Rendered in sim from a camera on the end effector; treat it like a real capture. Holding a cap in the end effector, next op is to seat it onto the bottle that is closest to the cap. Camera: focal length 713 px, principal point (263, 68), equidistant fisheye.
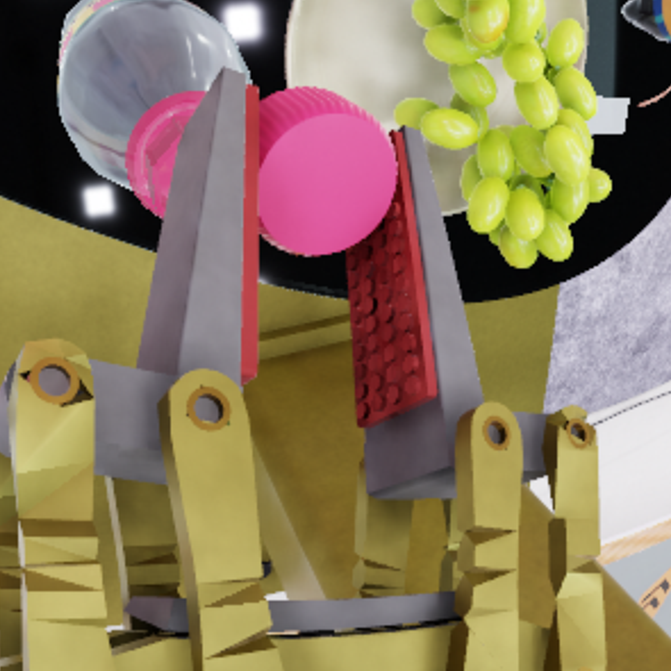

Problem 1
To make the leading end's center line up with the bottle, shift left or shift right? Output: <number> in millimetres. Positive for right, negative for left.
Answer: -17
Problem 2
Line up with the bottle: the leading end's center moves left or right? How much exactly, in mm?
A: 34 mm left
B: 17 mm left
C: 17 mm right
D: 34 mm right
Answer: B
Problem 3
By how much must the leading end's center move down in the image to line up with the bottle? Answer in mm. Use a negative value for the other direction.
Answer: 6
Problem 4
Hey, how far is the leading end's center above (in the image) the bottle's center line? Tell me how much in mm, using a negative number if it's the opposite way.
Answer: 6
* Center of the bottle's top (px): (209, 182)
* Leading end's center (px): (300, 160)
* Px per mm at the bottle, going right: 4.7
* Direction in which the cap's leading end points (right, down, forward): [-0.27, -0.18, 0.95]
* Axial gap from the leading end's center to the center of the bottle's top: 9 mm
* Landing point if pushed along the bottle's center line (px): (286, 147)
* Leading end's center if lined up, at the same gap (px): (218, 197)
